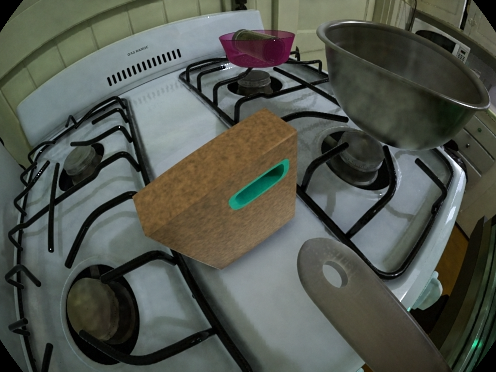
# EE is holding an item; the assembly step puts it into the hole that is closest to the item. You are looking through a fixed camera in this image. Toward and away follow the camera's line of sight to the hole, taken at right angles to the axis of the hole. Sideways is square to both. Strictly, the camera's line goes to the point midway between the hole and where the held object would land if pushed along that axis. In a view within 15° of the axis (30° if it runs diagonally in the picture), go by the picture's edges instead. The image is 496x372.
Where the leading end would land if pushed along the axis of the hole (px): [259, 192]
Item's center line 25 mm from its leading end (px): [347, 292]
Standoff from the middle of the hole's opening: 0.0287 m
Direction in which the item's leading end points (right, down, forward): [-0.56, -0.64, 0.53]
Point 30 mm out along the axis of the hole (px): [311, 240]

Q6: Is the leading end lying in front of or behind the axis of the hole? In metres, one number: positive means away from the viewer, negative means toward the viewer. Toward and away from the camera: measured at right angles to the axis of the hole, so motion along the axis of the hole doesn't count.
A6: +0.0044

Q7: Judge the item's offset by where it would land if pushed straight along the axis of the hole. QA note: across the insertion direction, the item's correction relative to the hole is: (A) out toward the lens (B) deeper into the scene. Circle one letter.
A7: A
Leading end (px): [304, 243]
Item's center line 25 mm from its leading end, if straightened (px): [347, 292]
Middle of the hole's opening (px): [261, 185]
